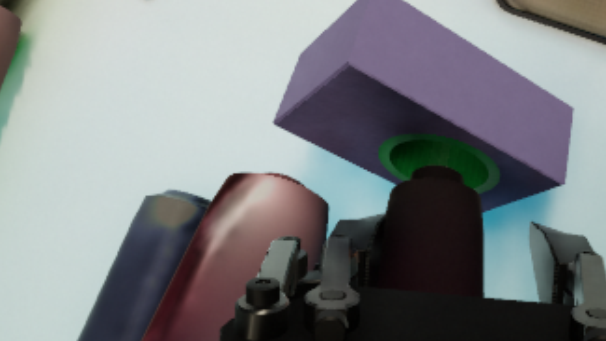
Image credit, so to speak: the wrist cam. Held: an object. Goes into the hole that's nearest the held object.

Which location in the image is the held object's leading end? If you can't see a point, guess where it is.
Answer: (437, 175)

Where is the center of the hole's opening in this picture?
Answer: (438, 166)

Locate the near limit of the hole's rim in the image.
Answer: (444, 142)

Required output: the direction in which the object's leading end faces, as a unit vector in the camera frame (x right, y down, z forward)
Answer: [0.07, -0.83, 0.55]

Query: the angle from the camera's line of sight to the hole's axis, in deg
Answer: 63°

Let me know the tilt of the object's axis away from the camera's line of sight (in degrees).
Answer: 63°

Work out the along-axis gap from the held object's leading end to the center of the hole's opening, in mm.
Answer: 3.7 mm

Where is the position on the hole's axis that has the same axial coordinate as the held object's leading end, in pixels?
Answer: (436, 175)

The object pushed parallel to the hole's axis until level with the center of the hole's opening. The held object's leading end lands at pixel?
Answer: (439, 166)

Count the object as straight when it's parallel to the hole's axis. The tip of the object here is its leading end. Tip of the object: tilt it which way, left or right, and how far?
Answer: 8° to the right

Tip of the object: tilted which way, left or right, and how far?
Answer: 8° to the left
